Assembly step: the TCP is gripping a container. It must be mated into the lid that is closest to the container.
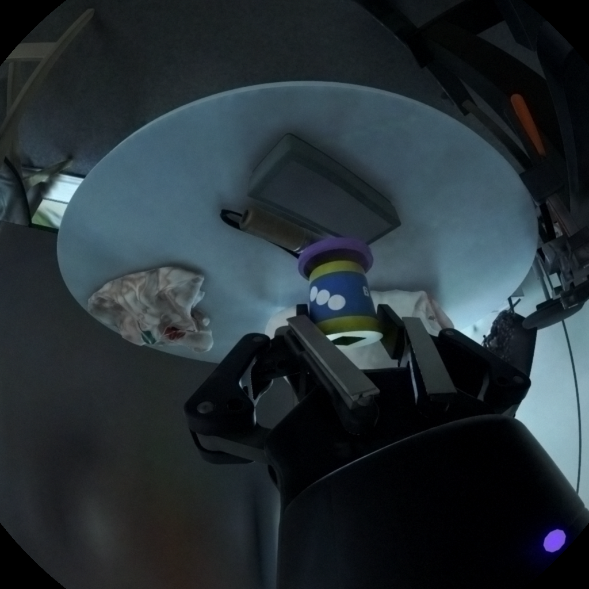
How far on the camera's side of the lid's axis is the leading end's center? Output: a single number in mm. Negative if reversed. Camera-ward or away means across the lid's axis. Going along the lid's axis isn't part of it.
-5.7
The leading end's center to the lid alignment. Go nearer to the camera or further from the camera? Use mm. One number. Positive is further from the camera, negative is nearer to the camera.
-5.7
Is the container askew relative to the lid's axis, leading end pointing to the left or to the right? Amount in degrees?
Left, 1°
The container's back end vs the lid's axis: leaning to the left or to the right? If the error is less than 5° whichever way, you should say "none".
none
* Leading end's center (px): [336, 274]
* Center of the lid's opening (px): [336, 267]
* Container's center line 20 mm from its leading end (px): [340, 301]
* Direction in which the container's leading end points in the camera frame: [-0.05, -0.91, 0.41]
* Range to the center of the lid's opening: 17.4 cm
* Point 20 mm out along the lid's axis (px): [339, 294]
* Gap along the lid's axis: 2.2 mm
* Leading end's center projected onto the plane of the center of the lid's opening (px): [336, 271]
